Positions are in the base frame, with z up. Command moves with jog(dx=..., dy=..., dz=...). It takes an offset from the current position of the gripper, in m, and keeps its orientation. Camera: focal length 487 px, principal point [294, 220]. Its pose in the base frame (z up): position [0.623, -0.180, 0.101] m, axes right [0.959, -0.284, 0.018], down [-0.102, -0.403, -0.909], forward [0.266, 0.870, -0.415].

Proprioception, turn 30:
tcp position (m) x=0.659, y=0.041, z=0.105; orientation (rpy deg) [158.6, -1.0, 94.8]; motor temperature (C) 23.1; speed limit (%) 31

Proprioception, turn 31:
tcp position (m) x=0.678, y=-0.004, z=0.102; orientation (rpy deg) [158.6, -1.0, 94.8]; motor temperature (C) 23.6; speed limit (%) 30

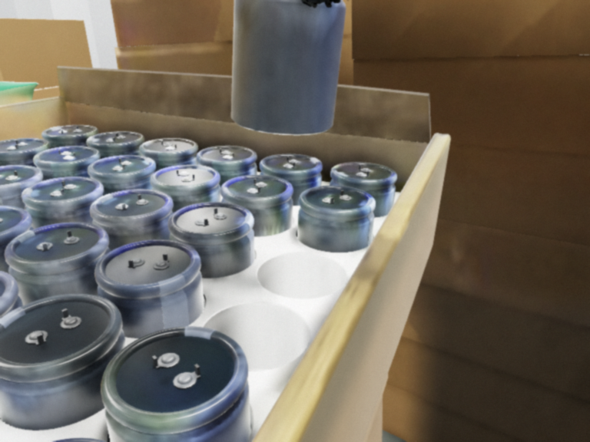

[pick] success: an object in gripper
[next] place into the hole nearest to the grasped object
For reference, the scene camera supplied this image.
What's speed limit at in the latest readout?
30%

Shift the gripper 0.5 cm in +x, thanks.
jog(dx=0.005, dy=0.000, dz=0.000)

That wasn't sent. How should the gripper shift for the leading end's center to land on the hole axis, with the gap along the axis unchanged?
jog(dx=0.010, dy=0.001, dz=0.000)

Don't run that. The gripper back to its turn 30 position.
jog(dx=-0.019, dy=0.045, dz=0.003)
